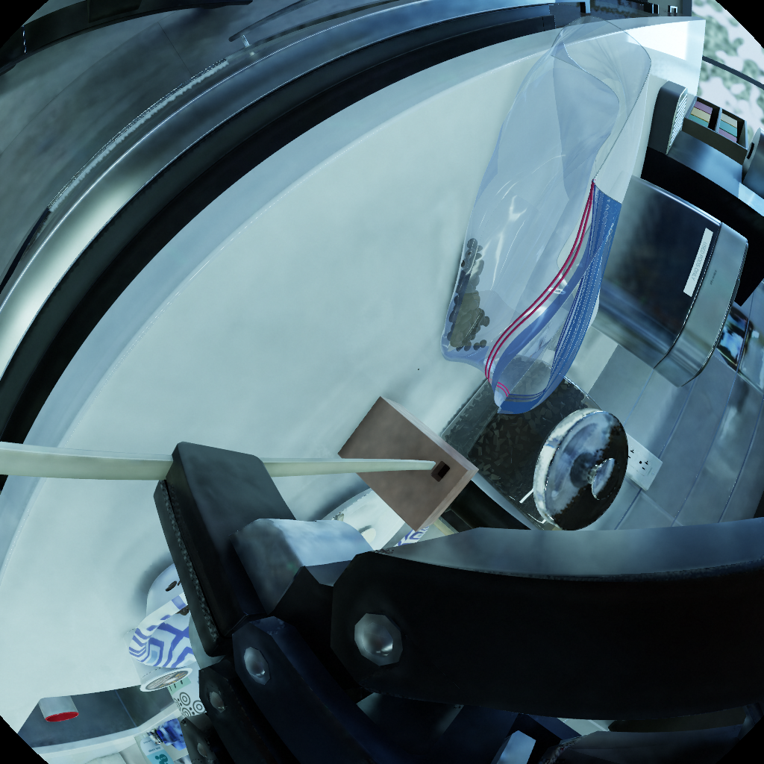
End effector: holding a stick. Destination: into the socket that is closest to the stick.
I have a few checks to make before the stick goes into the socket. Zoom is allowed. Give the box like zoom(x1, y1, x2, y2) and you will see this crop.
zoom(380, 400, 480, 500)
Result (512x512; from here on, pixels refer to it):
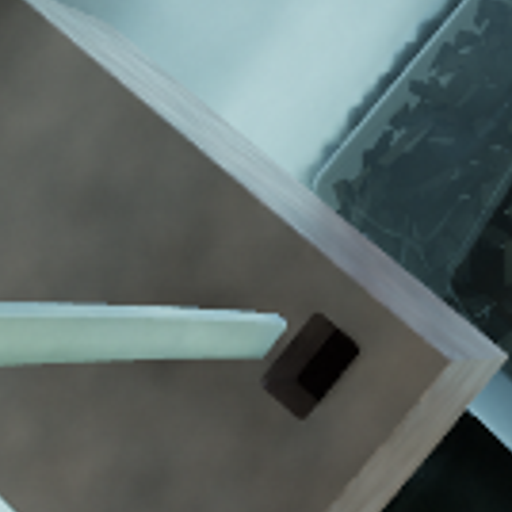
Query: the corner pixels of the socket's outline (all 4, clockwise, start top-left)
(316, 309), (363, 348), (302, 422), (257, 382)
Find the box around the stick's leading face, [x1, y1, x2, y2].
[250, 313, 288, 358]
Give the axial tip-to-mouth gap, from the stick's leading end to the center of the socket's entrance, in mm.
4.1 mm
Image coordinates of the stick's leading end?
(269, 335)
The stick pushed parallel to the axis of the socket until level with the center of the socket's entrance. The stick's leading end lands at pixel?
(280, 335)
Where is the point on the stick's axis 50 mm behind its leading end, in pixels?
(105, 351)
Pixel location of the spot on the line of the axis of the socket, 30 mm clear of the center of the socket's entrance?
(226, 371)
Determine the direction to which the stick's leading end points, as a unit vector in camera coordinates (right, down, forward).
[0.44, 0.19, 0.88]
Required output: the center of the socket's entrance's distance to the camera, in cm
21.6 cm
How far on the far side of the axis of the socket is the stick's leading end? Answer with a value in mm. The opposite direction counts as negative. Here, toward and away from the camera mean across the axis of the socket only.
3.6
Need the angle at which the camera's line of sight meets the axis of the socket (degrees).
16.8 degrees
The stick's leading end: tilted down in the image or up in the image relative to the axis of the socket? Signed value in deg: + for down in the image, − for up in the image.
-1.8
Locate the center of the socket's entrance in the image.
(309, 366)
